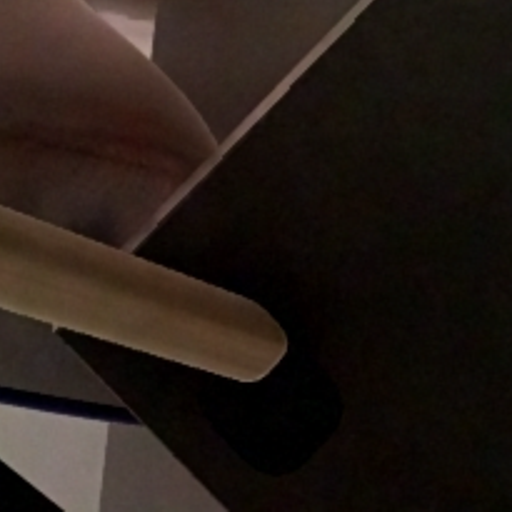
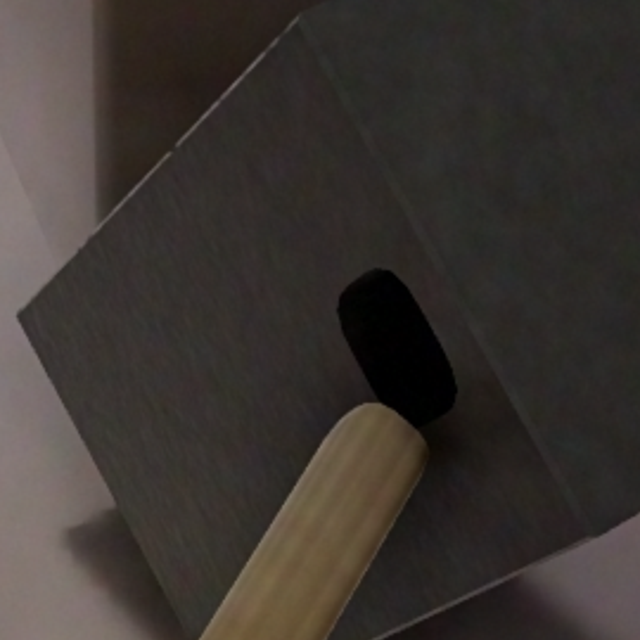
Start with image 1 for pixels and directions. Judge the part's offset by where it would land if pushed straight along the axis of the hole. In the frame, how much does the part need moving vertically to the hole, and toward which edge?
5.6 mm, toward the bottom edge

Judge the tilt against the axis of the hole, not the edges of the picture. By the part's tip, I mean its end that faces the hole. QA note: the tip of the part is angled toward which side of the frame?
Right

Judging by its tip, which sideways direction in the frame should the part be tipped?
Left

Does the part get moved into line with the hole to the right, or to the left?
right

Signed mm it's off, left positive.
1.3 mm

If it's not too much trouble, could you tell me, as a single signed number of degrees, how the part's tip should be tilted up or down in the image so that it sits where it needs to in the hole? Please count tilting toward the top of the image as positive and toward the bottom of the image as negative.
+9°
